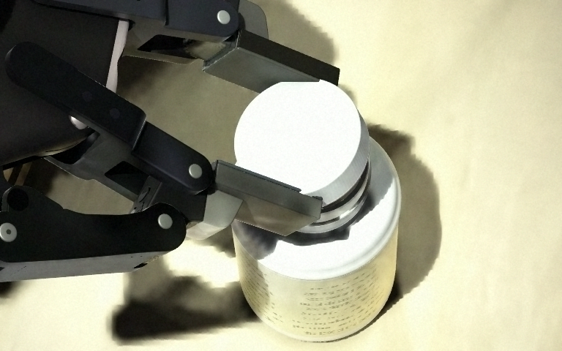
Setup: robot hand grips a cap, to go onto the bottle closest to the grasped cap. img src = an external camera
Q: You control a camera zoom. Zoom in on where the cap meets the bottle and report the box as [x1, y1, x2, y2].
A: [240, 60, 470, 290]
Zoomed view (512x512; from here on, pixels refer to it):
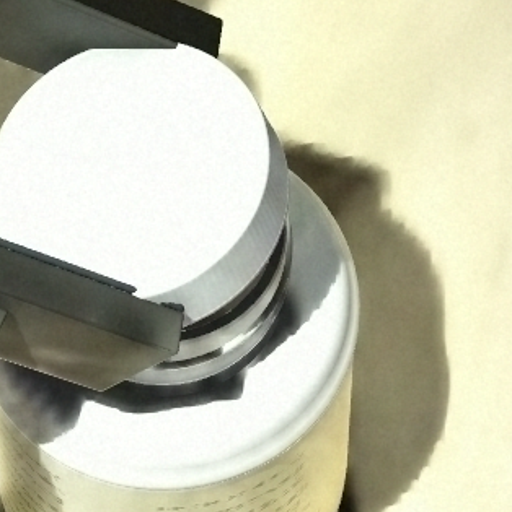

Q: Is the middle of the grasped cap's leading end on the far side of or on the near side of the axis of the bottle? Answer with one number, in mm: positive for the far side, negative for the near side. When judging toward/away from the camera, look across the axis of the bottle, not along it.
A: 0

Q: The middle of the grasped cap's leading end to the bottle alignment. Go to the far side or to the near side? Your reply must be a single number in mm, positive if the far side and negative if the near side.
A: 0

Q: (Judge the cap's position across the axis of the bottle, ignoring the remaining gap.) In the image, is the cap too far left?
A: Yes

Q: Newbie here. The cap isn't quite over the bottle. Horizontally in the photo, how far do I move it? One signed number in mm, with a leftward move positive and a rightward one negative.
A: -2 mm

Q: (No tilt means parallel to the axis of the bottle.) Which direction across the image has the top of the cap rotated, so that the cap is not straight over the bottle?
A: Left

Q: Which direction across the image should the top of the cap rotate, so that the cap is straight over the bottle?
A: Right
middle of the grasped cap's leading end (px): (146, 203)
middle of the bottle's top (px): (161, 228)
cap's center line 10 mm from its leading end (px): (128, 171)
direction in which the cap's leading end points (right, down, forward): [0.26, 0.41, 0.87]
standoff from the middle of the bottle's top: 9 mm
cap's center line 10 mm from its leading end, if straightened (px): (145, 172)
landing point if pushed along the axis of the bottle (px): (148, 228)
